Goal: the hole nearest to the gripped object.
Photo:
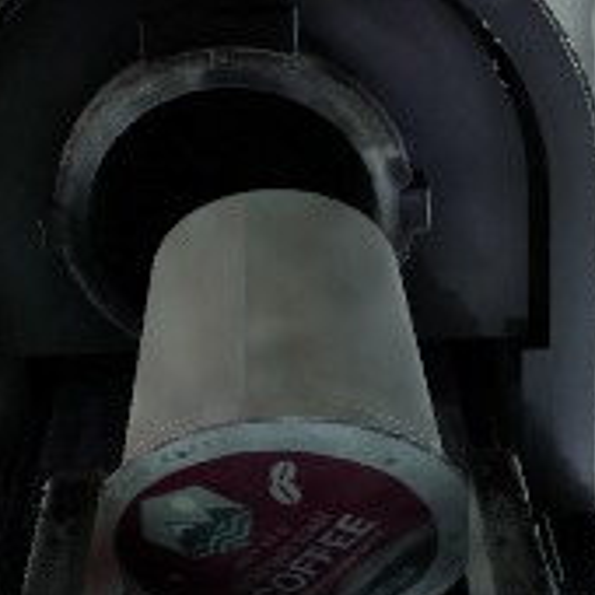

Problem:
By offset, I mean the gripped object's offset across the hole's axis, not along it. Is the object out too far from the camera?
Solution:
Yes

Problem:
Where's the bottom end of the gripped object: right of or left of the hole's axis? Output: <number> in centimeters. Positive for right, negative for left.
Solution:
0.67

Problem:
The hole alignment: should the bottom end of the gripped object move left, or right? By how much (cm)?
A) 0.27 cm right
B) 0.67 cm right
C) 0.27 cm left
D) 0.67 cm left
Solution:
D

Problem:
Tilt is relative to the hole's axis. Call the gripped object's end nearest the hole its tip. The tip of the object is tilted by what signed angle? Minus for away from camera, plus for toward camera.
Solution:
+19°

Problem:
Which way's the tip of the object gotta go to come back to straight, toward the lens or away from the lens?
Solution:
Away

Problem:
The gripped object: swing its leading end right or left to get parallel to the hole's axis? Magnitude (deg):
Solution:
right, 3°

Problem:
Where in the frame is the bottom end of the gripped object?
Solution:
[274, 273]

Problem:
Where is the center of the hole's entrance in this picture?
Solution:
[232, 222]

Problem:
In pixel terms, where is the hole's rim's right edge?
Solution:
[379, 229]

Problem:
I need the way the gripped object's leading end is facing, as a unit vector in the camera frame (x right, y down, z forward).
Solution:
[0.01, -0.63, 0.78]

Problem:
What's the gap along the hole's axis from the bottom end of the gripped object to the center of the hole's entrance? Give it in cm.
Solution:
0.97 cm

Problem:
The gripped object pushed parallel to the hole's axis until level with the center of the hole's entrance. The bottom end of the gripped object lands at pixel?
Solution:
[274, 242]
